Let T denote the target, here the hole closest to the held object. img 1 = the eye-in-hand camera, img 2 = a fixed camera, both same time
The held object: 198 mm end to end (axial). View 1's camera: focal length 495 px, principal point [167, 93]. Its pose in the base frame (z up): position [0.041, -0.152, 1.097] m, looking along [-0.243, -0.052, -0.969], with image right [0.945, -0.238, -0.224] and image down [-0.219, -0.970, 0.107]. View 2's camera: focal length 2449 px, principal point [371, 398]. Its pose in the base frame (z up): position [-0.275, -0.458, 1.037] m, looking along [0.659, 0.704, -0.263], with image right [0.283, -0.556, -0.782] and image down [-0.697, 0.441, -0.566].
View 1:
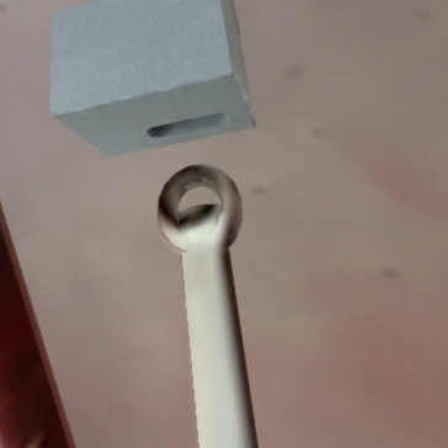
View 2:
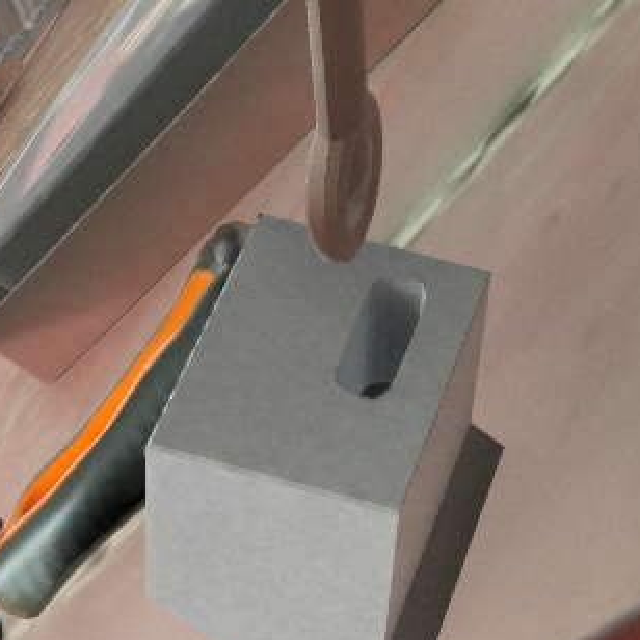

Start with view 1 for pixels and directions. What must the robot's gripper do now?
Swing the held object's rear end 7° away from the camera, pivoting on its leading end. Shift the held object 7.3 mm away from the camera. Then push it straight in.
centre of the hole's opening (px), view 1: [187, 125]
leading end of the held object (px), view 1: [192, 164]
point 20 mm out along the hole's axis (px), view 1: [194, 182]
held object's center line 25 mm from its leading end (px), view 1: [201, 243]
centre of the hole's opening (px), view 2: [381, 334]
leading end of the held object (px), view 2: [349, 248]
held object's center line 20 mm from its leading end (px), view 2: [343, 152]
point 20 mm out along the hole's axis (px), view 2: [389, 249]
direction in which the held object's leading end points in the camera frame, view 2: [0.04, 0.72, 0.70]
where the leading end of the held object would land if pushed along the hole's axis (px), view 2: [343, 317]
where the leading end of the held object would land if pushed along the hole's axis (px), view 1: [186, 116]
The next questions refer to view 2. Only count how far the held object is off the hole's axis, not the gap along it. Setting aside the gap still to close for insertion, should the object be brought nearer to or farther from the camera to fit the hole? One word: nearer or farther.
nearer
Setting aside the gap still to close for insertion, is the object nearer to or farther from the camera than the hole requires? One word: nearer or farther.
farther
